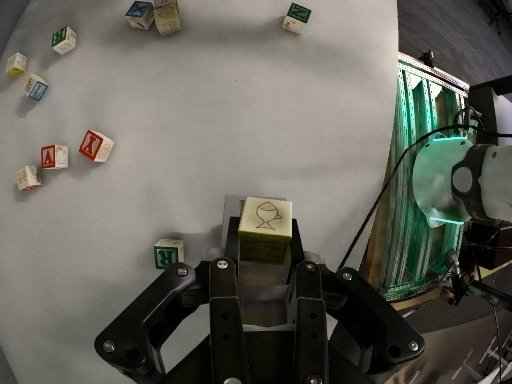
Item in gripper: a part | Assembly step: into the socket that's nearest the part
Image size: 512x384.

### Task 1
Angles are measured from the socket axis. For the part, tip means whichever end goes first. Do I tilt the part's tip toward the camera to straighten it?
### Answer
Yes.
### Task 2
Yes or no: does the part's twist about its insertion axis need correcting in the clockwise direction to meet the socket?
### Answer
No
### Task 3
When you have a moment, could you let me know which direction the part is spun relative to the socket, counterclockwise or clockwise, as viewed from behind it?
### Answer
Clockwise
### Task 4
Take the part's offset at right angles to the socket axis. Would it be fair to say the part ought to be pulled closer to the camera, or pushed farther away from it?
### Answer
pushed
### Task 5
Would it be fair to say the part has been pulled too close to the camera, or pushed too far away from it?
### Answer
pulled
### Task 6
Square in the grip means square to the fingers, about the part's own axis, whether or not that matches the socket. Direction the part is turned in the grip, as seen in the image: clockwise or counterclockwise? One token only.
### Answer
clockwise
